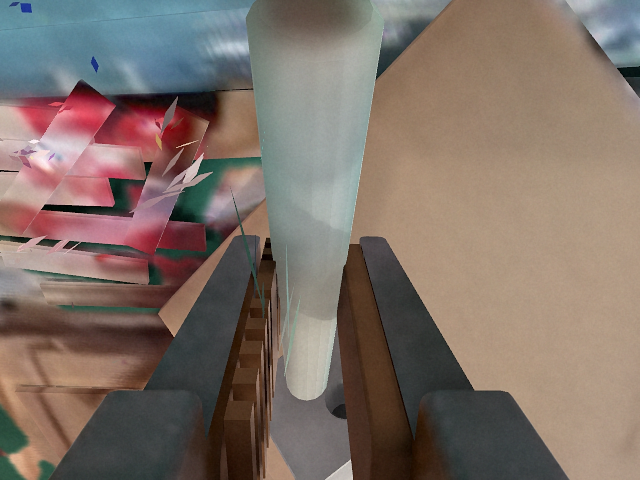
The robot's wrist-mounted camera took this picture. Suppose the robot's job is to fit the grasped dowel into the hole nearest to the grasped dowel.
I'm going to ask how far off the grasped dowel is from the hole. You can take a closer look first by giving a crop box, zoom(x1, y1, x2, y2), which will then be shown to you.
zoom(230, 300, 410, 480)
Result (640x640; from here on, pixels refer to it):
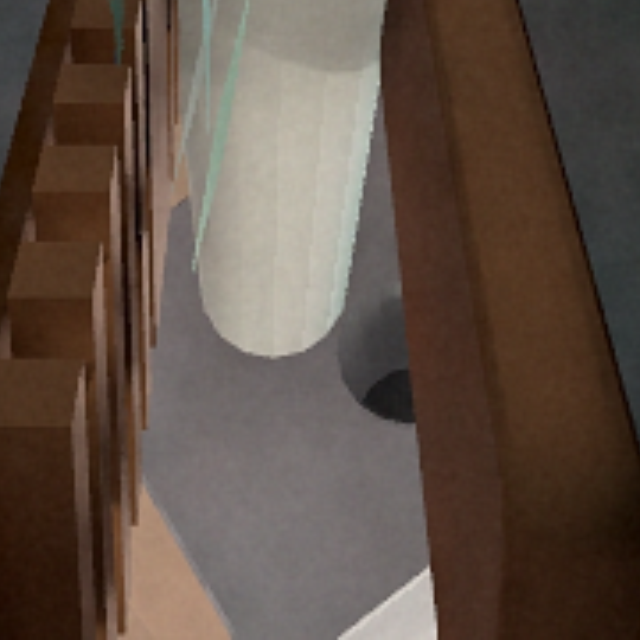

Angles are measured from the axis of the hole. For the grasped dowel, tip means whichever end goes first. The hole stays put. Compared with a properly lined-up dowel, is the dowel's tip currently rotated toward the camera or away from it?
The tip is rotated 5.7° away from the camera.

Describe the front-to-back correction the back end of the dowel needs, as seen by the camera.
Leaning away from the camera

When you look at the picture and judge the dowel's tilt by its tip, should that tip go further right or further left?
The tip should go further right.

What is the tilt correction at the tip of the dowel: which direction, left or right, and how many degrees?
Right, 5.5°

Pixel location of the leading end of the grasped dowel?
(273, 285)

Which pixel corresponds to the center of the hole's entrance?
(407, 350)

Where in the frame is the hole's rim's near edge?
(423, 422)

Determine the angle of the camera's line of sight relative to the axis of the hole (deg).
18.3

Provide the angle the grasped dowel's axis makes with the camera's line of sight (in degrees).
15.8

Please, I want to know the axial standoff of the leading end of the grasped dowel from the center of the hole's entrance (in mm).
15.0

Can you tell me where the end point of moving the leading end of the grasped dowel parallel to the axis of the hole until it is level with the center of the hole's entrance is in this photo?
(293, 353)
